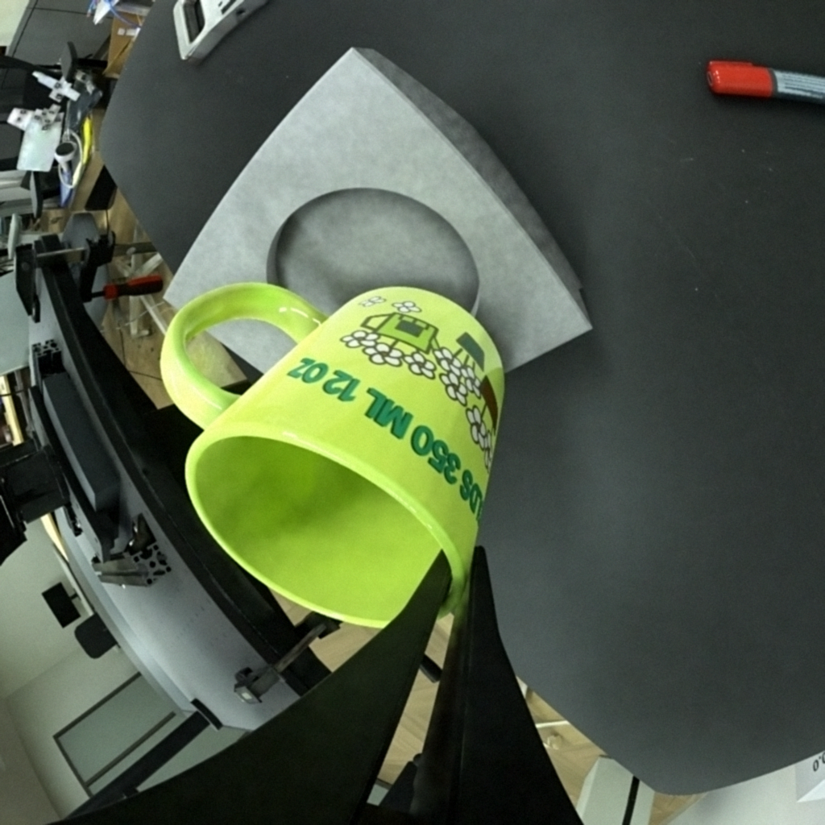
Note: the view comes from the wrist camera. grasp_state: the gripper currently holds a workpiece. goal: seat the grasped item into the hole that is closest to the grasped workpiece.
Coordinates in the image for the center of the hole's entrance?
(368, 292)
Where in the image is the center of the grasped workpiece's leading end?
(408, 376)
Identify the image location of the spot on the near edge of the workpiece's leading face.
(438, 293)
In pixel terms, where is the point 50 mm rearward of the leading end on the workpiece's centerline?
(367, 448)
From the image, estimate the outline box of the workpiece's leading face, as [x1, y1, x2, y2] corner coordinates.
[324, 286, 503, 450]
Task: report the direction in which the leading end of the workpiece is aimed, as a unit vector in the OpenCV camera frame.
[0.28, -0.57, 0.78]
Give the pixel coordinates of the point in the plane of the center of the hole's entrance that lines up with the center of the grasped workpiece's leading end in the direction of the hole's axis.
(411, 360)
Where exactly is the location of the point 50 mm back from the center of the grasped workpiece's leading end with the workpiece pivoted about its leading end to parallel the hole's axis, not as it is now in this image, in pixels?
(392, 472)
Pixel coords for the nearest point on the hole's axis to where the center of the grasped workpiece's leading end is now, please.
(362, 307)
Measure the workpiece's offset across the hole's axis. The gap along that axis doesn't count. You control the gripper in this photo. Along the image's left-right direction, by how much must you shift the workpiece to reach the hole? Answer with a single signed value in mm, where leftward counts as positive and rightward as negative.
+25.5 mm
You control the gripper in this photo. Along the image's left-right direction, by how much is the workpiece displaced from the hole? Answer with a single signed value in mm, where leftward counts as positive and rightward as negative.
-25.5 mm
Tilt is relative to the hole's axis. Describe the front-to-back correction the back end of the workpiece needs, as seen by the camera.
Leaning away from the camera
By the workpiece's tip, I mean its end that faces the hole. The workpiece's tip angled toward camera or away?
away
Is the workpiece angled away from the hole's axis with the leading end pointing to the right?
Yes
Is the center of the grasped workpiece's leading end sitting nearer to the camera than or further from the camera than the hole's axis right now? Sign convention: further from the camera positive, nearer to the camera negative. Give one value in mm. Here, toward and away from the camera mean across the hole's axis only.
30.7
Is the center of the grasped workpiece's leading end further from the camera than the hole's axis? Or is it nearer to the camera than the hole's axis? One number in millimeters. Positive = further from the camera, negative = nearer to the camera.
30.7
